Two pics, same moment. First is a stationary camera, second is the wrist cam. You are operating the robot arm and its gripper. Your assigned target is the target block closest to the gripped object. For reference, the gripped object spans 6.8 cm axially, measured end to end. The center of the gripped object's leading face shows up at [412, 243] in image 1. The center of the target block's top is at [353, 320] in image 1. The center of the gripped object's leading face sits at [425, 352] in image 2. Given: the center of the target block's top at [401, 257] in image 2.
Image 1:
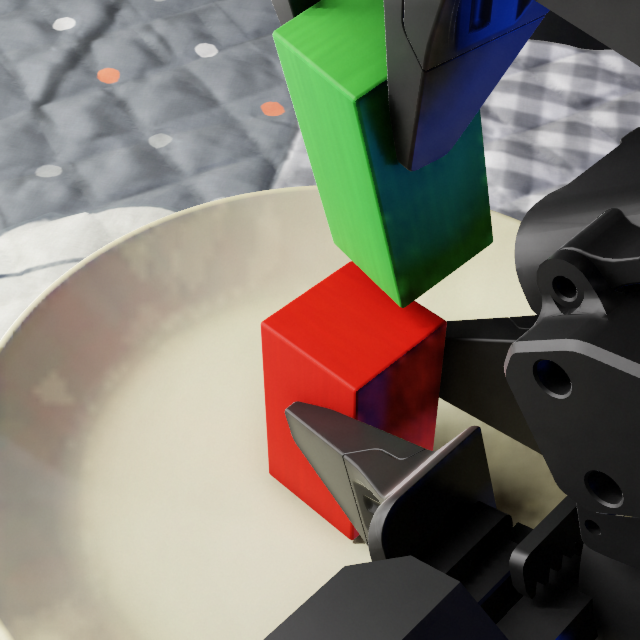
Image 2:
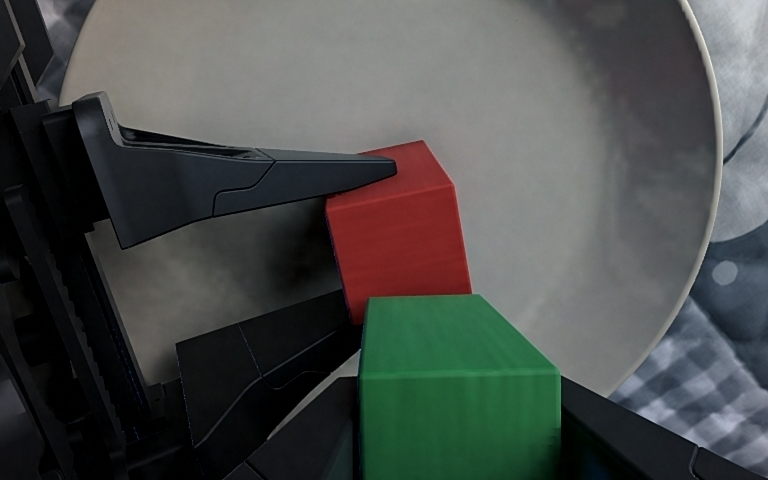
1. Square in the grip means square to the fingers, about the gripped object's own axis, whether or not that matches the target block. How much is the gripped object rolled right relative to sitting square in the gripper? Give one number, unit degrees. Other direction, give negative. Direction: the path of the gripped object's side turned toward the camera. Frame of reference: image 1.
-1
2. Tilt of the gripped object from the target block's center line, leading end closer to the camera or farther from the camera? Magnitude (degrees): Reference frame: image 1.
farther, 12°
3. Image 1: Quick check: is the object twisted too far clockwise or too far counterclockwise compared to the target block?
clockwise
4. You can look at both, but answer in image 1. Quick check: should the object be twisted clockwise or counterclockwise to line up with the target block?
counterclockwise
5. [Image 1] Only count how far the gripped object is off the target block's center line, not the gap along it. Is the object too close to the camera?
No.
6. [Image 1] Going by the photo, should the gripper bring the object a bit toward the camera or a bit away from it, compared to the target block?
A bit toward the camera, 17 mm.
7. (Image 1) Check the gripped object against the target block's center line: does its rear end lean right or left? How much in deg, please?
left, 10°
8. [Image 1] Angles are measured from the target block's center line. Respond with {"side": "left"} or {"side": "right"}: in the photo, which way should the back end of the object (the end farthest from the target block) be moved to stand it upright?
{"side": "right"}
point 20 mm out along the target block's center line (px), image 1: [356, 257]
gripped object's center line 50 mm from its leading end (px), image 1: [382, 93]
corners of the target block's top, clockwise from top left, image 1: [257, 320], [351, 257], [449, 320], [356, 392]
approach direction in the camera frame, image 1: [-0.01, 0.71, 0.70]
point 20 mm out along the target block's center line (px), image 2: [408, 290]
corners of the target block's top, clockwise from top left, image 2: [322, 209], [454, 182], [474, 303], [351, 328]
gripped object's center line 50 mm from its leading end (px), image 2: [447, 426]
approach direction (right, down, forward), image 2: [-0.05, -0.33, 0.94]
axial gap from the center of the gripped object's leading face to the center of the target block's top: 11 mm
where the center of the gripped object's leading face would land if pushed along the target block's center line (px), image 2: [420, 332]
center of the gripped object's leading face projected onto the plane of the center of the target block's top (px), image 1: [409, 275]
